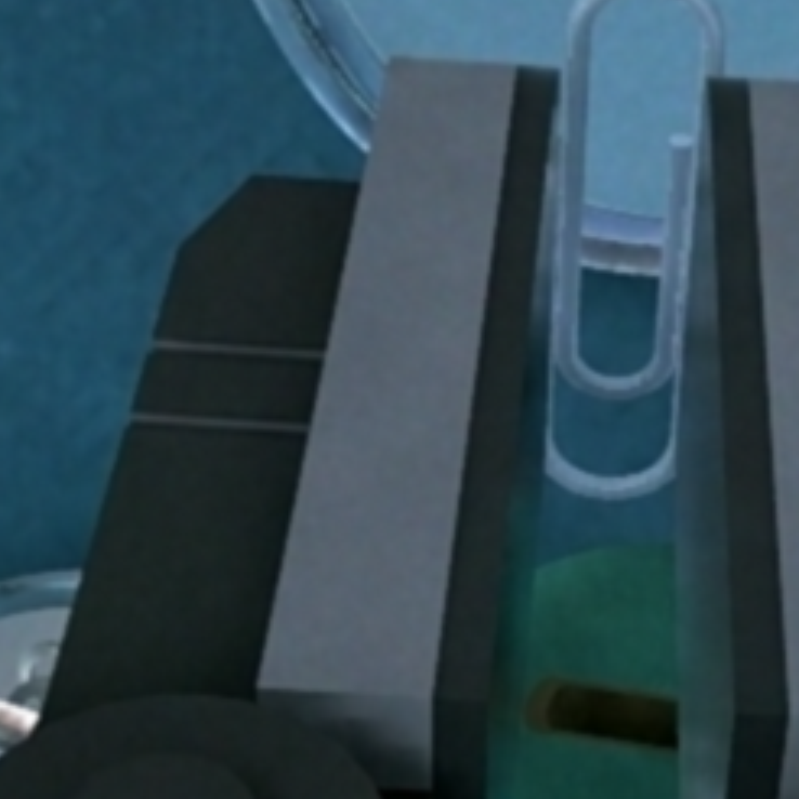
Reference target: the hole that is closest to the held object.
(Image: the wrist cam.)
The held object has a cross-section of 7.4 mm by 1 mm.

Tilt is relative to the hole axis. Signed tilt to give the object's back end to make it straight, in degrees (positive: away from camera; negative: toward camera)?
-5°
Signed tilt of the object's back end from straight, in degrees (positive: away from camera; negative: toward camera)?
+5°
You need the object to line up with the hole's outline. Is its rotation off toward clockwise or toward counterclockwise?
It's off toward counterclockwise.
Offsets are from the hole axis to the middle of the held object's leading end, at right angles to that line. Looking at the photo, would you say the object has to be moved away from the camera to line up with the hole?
No
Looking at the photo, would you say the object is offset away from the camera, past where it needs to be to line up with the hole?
Yes
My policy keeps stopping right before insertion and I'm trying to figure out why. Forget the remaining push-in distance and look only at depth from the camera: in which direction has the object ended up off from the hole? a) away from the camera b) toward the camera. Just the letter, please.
a
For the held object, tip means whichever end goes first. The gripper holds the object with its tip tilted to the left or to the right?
The tip is tilted to the left.
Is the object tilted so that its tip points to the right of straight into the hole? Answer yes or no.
no
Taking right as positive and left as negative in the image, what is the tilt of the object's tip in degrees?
-9°
